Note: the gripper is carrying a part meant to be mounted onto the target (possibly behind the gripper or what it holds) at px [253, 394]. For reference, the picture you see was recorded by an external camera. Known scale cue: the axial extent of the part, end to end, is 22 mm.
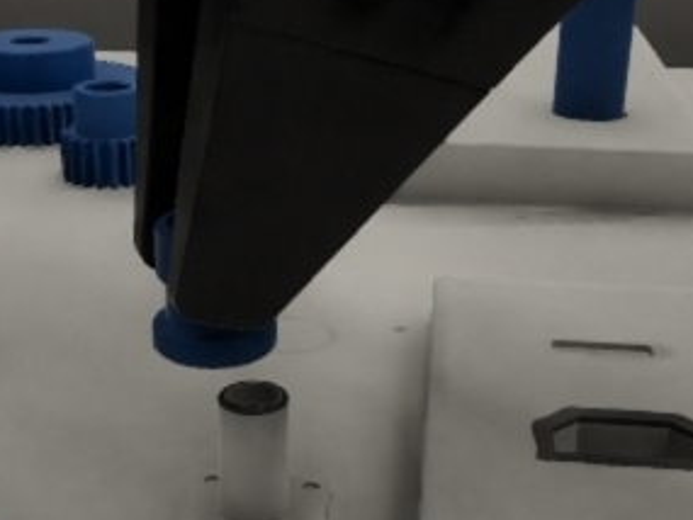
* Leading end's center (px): (215, 344)
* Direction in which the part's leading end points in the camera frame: [-0.01, 0.93, 0.37]
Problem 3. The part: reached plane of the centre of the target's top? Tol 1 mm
No
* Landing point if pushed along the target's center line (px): (215, 387)
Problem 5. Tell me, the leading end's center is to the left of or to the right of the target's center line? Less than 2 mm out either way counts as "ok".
Left
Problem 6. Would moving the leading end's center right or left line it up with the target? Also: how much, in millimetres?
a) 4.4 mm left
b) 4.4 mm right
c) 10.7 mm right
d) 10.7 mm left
b
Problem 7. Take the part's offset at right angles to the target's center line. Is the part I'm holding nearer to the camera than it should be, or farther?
It's farther than it should be.
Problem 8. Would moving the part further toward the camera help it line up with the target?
Yes
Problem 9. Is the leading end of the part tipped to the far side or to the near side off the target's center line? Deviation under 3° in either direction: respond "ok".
ok
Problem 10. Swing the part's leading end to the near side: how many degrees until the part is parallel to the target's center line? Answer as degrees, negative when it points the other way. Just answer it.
-0.2
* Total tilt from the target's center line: 0.3°
